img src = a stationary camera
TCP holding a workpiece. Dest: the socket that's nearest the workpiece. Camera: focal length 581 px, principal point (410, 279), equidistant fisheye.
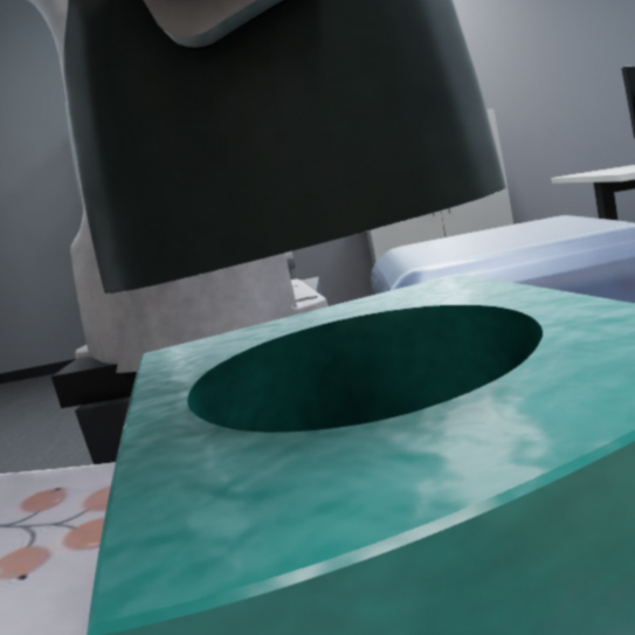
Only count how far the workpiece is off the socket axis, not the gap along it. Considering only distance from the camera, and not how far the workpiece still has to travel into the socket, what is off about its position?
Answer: It is too close to the camera
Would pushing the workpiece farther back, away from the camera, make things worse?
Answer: No
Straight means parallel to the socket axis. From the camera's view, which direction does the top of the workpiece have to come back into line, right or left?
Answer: Right
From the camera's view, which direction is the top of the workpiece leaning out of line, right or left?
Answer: Left
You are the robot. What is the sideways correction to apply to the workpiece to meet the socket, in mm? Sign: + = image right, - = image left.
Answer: +6.7 mm
